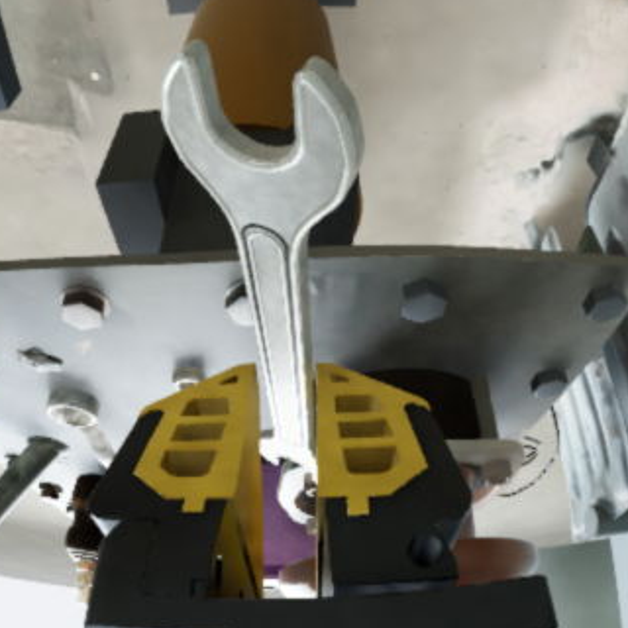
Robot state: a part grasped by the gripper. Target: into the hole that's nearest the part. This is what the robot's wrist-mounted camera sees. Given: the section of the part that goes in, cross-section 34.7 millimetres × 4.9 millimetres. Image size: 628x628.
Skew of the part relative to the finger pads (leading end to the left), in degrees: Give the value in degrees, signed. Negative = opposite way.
0

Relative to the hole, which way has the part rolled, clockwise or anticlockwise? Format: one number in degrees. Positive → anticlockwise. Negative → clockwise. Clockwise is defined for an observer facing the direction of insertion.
-27

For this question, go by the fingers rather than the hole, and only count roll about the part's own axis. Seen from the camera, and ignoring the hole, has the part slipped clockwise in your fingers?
Yes

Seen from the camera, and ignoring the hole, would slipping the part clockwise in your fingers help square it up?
No

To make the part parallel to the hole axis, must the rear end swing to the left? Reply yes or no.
No

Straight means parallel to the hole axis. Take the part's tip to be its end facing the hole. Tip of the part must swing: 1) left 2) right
1

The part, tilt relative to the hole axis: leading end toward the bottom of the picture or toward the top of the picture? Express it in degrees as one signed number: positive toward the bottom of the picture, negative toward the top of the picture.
-3

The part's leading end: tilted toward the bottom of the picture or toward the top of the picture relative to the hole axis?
Up

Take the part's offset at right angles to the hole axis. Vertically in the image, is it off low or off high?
High
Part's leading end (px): [297, 469]
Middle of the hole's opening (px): [287, 570]
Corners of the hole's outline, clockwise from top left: [259, 565], [315, 565], [315, 574], [259, 574]
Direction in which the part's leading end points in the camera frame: [0.11, 0.49, 0.86]
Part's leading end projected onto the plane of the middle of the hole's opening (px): [298, 542]
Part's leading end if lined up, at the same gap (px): [279, 513]
